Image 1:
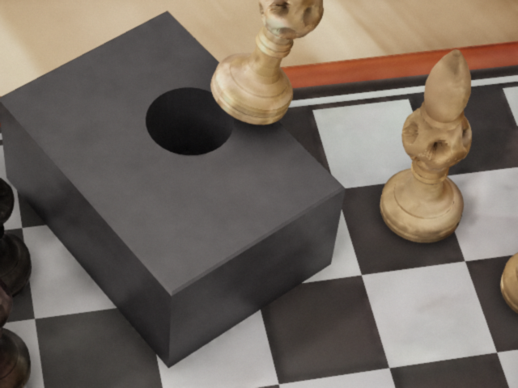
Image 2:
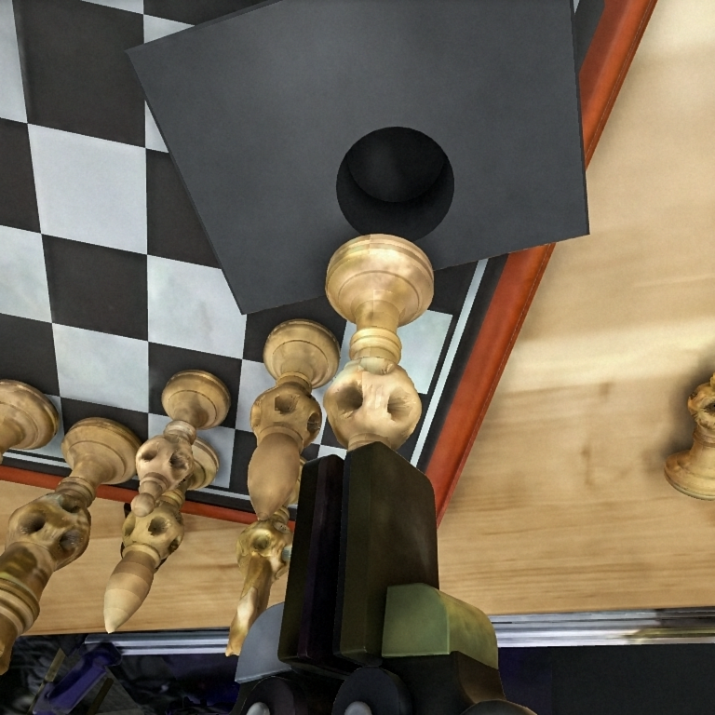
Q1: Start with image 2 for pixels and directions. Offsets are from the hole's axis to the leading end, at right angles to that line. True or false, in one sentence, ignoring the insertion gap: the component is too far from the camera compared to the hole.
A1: True, it is too far from the camera.

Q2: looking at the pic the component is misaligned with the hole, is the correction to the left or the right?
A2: to the right

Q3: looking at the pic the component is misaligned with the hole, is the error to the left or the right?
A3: to the left

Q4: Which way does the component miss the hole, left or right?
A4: left

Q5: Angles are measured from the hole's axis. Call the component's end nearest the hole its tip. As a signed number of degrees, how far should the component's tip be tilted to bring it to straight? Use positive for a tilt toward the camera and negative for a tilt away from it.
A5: -16°

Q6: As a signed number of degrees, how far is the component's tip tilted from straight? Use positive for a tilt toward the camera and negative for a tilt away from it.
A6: +16°

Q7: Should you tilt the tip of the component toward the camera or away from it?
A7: away
